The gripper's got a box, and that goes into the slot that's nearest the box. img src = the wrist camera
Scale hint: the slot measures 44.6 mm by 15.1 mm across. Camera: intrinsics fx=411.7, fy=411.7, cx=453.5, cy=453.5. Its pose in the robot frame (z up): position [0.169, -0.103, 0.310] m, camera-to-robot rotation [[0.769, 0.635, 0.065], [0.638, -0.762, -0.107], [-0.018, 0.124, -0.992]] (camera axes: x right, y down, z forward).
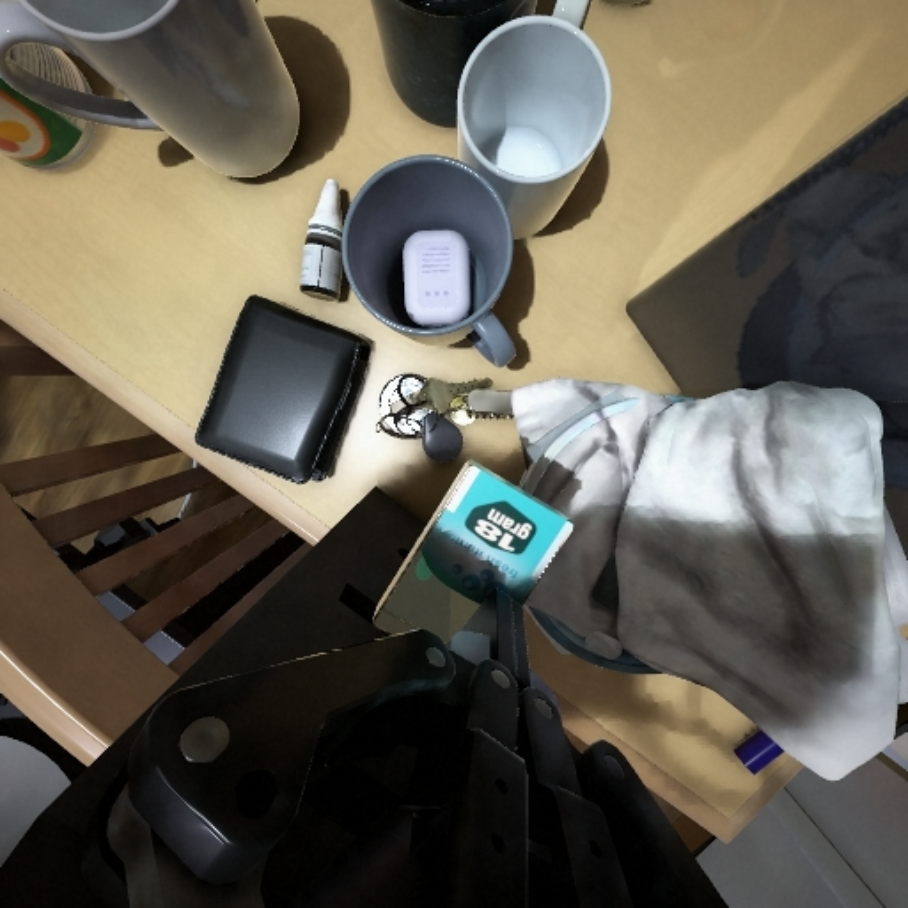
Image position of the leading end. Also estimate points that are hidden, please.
[422, 642]
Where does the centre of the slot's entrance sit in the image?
[385, 622]
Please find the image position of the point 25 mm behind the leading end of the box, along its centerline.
[456, 588]
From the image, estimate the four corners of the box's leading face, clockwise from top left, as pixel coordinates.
[376, 605], [470, 659], [472, 682], [369, 624]
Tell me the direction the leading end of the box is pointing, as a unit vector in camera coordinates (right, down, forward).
[-0.51, 0.85, 0.10]
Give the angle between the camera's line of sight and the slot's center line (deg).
61 degrees
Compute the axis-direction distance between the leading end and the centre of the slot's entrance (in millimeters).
10.4 mm
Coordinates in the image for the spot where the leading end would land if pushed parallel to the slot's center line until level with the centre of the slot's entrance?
[406, 662]
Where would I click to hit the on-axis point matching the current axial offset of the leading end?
[401, 603]
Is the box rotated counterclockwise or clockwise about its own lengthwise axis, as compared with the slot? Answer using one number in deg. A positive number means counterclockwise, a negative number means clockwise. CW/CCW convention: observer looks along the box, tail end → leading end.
0
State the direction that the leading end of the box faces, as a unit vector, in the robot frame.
[0.16, -0.99, 0.02]
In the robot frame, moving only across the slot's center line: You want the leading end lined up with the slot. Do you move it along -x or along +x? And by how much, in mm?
-x, 12.9 mm
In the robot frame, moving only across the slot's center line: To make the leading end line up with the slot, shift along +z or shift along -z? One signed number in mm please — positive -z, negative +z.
14.8
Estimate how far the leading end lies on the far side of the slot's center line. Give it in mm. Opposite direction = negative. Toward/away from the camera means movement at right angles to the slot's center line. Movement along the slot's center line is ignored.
-11.3
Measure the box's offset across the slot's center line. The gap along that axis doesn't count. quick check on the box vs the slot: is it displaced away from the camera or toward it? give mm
toward the camera, 11.3 mm
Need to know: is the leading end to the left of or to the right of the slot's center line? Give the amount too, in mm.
right, 16.1 mm
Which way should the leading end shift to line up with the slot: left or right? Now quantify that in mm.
left, 16.1 mm
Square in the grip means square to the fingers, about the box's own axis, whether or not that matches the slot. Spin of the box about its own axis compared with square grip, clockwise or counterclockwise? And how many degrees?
clockwise, 1 degree
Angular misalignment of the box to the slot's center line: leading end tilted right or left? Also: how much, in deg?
right, 7 degrees
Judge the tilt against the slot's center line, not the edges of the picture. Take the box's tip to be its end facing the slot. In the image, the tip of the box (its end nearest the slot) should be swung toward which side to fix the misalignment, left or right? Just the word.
left
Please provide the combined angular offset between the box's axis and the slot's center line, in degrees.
7 degrees
